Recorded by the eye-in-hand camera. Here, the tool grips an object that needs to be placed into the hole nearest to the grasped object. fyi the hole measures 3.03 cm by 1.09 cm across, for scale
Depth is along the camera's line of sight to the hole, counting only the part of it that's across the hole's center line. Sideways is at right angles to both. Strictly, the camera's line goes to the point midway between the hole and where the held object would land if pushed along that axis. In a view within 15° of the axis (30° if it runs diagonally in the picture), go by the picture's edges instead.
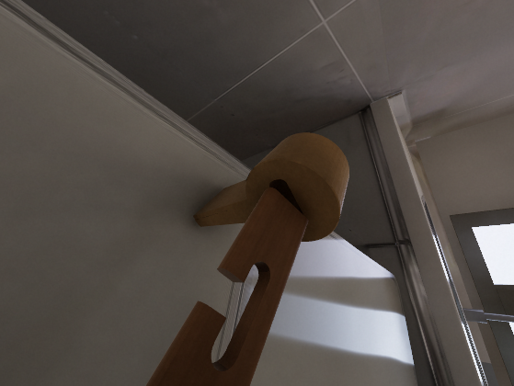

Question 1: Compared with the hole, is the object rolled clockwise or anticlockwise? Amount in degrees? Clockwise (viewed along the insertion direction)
anticlockwise, 14.4 degrees

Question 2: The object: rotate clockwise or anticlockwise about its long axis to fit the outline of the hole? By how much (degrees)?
clockwise, 14.4 degrees

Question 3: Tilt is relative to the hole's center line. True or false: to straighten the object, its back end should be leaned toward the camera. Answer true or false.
true
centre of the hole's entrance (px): (288,204)
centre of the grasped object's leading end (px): (286,206)
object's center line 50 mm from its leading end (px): (233,318)
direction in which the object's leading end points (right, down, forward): [0.39, -0.62, 0.68]
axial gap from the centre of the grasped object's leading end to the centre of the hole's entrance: 3.8 mm
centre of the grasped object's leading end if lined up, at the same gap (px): (285,208)
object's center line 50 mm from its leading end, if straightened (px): (229,305)
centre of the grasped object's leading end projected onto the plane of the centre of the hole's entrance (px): (289,202)
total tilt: 12.1 degrees
